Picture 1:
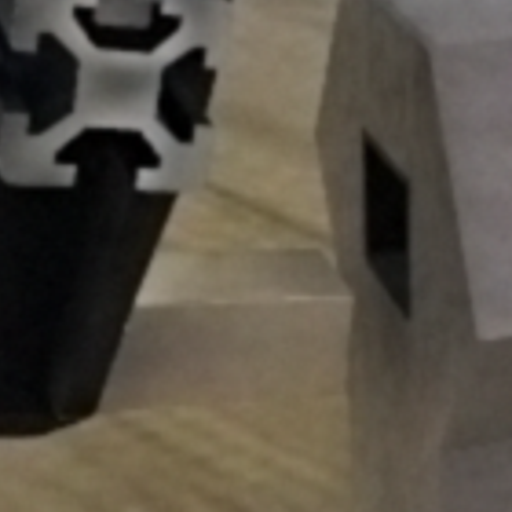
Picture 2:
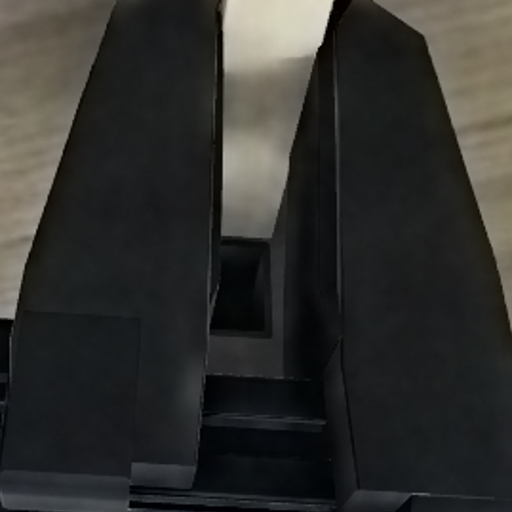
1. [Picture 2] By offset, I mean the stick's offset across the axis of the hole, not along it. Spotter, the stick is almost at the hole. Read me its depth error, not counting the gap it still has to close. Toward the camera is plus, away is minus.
-10 mm

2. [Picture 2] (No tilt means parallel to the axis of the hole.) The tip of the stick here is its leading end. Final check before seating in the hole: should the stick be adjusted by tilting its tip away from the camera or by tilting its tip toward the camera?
It should be adjusted by tilting its tip 8° toward the camera.
